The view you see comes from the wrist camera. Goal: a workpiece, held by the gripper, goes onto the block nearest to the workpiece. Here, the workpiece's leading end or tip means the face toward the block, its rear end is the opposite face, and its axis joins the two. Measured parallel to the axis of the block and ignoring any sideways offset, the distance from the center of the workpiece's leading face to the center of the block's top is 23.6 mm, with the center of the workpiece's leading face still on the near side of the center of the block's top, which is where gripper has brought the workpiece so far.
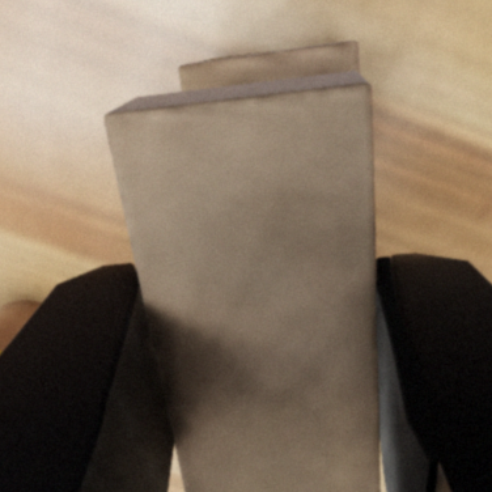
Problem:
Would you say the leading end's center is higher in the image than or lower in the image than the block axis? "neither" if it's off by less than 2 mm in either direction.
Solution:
Lower

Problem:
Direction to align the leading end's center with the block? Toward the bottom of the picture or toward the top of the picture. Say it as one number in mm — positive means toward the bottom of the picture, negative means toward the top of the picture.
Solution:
-18

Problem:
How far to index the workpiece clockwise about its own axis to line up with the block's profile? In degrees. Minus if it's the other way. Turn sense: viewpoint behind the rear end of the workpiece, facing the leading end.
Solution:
-1

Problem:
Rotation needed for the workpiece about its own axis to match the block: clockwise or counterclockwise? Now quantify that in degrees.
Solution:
1° counterclockwise

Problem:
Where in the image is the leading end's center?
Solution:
(268, 300)

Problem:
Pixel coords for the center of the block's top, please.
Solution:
(276, 149)

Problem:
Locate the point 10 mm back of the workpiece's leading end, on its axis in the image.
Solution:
(265, 331)

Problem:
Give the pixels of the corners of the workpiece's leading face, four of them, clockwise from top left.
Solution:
(132, 96), (359, 69), (371, 456), (203, 464)

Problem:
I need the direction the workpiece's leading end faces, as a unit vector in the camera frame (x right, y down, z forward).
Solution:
[0.07, -0.48, 0.88]

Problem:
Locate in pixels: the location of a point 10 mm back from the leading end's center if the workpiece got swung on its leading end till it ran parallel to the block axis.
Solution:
(267, 329)

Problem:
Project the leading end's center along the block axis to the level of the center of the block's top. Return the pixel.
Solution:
(270, 252)

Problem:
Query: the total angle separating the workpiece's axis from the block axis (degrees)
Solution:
3
